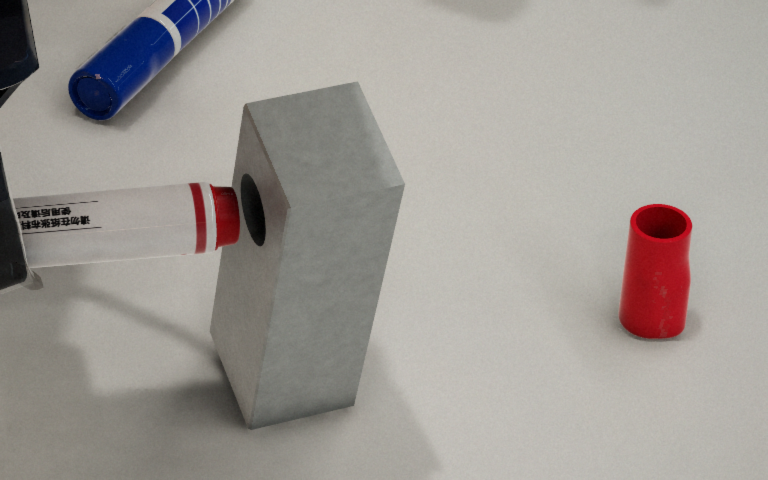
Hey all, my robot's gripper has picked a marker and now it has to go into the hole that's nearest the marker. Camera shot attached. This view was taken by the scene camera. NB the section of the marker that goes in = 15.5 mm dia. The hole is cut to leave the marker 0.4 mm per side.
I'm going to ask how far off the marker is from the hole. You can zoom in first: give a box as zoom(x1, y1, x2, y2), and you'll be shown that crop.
zoom(0, 20, 340, 360)
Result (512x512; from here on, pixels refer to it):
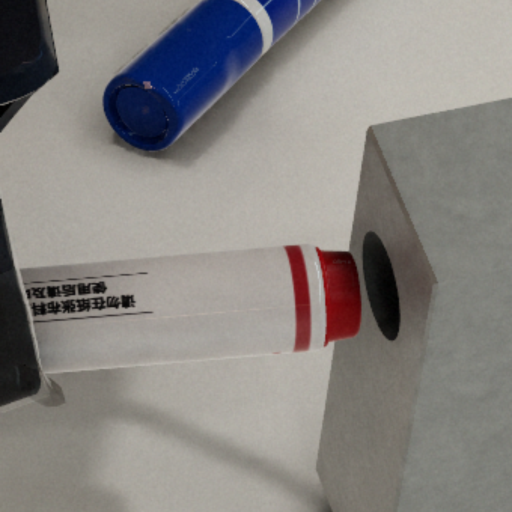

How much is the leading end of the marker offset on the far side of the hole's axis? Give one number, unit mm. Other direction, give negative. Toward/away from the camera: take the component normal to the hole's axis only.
-0.2

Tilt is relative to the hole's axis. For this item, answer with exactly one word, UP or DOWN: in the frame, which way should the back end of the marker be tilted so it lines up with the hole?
DOWN

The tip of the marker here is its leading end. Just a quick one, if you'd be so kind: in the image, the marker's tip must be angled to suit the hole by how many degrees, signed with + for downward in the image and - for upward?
-7°

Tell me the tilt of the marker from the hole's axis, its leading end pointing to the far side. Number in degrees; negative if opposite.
-6
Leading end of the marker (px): [354, 292]
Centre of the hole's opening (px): [381, 286]
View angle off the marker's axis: 81 degrees
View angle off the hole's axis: 74 degrees
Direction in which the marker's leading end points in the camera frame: [0.97, -0.08, 0.22]
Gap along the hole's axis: 4.1 mm
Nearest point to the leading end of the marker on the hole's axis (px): [354, 291]
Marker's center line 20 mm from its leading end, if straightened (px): [222, 320]
